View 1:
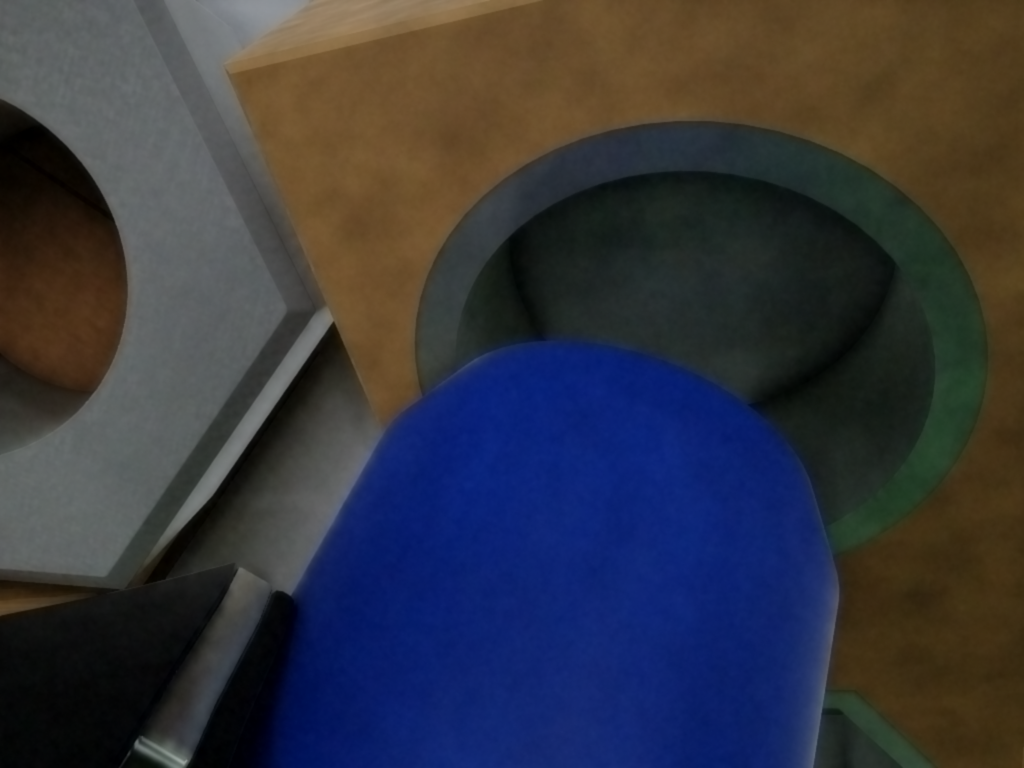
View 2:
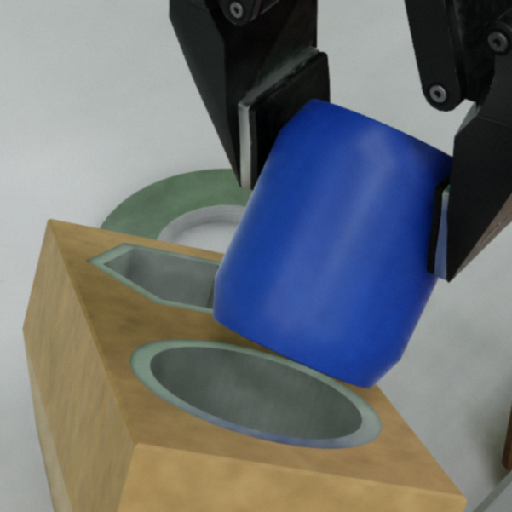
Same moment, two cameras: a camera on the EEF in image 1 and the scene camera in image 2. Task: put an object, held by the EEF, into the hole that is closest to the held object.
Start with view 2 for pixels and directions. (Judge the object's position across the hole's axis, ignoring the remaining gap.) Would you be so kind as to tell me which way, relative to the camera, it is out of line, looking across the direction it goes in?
Away from the camera
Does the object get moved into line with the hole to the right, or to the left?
left
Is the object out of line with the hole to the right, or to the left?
right
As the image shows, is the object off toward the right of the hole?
Yes
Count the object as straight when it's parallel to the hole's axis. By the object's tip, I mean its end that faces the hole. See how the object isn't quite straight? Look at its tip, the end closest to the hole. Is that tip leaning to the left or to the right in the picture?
Left
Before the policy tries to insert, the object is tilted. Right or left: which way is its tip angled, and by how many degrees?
Left, 7.9 degrees
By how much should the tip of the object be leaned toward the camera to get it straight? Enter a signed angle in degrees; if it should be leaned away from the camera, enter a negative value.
-13.3°
